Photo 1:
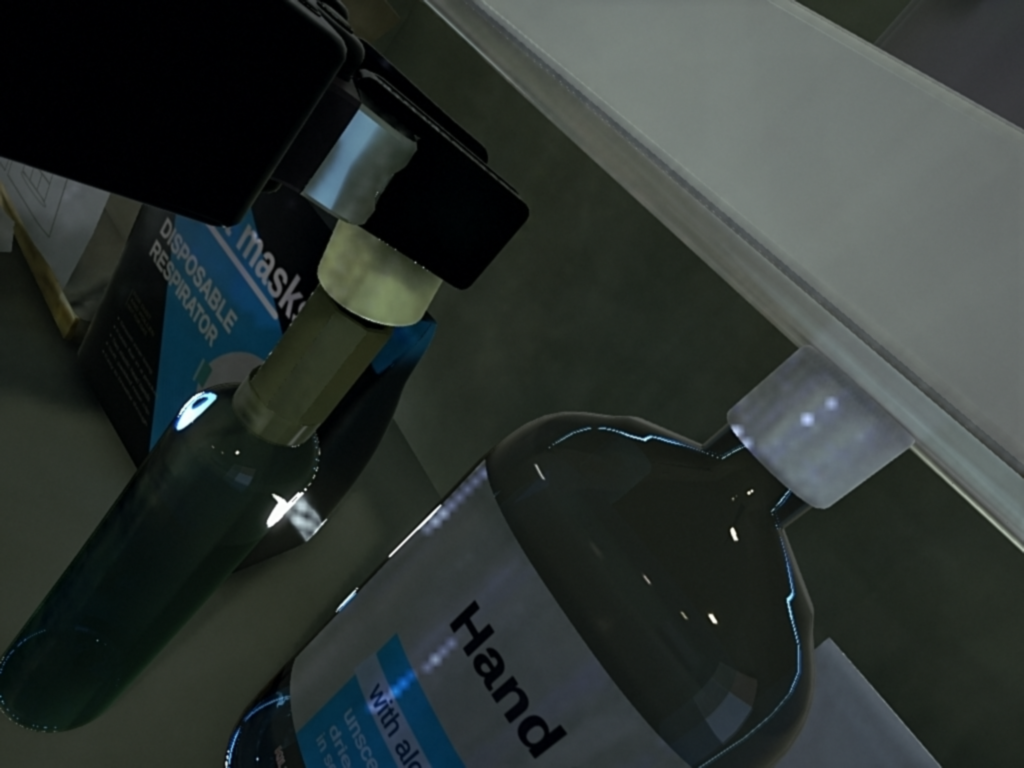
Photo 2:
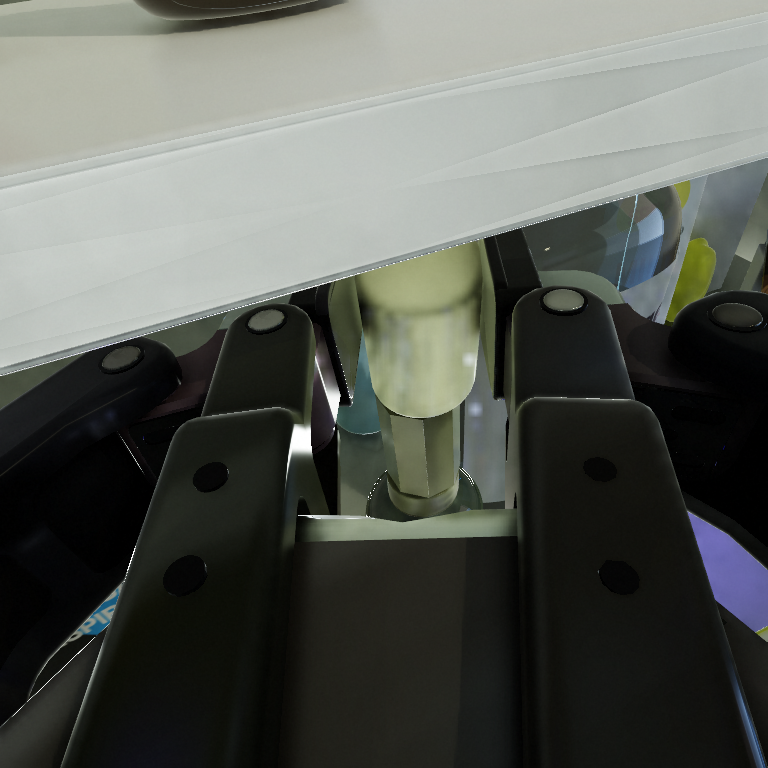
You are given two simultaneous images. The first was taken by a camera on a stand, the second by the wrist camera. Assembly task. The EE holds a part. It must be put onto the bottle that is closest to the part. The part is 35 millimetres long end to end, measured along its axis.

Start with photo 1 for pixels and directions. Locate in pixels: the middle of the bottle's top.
x=358, y=304
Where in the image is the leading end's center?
x=370, y=295
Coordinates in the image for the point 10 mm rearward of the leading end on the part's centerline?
x=387, y=258
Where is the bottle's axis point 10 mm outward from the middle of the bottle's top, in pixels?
x=383, y=271
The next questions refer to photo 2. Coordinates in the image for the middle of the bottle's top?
x=417, y=389
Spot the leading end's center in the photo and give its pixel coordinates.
x=423, y=376
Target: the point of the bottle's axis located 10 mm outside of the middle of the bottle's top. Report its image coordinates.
x=414, y=358
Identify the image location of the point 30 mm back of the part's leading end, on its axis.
x=416, y=283
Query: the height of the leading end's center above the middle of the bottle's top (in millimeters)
4.1 mm
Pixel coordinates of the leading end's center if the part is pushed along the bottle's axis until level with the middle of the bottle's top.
x=424, y=388
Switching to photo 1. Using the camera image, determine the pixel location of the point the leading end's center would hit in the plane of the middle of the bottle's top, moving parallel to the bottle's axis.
x=360, y=308
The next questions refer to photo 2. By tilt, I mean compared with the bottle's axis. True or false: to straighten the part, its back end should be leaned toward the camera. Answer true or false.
false
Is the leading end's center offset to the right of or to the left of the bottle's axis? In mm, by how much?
Right, 1.7 mm
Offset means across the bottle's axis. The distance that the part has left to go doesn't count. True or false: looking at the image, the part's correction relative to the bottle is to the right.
False
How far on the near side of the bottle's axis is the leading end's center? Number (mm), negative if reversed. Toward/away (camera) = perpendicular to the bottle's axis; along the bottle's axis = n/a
-0.1
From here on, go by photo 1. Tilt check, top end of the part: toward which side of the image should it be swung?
Right
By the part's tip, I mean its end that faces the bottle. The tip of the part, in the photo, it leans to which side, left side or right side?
right
